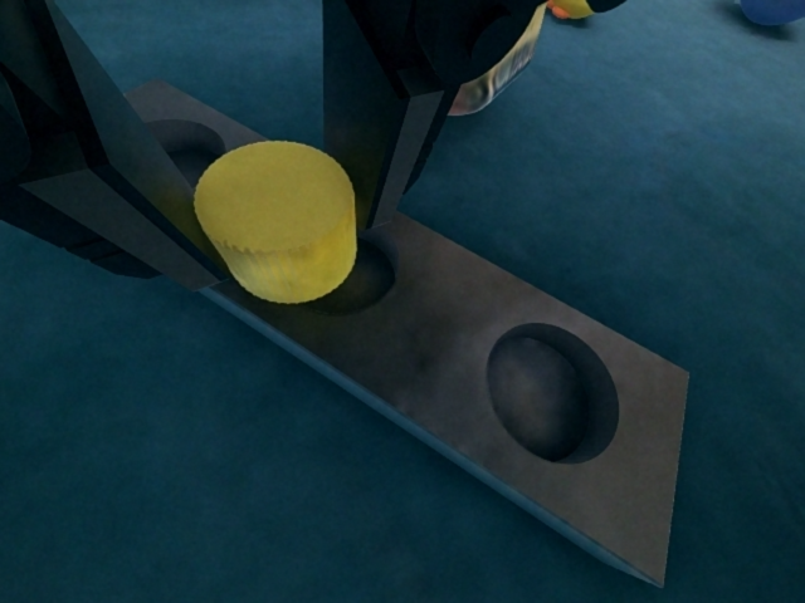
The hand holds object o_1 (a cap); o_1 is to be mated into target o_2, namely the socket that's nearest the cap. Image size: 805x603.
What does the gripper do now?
Shift the cap 9.9 mm right and 3.6 mm closer to the camera. Then guide it straight in.
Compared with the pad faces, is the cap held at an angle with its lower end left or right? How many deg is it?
0°
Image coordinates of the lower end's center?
(295, 249)
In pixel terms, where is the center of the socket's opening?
(338, 258)
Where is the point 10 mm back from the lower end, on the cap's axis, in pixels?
(286, 222)
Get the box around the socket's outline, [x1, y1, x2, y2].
[273, 211, 399, 313]
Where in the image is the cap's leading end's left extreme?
(229, 260)
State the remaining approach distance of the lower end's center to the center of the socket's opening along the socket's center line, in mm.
1.4 mm
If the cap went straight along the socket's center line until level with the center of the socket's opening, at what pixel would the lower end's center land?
(296, 253)
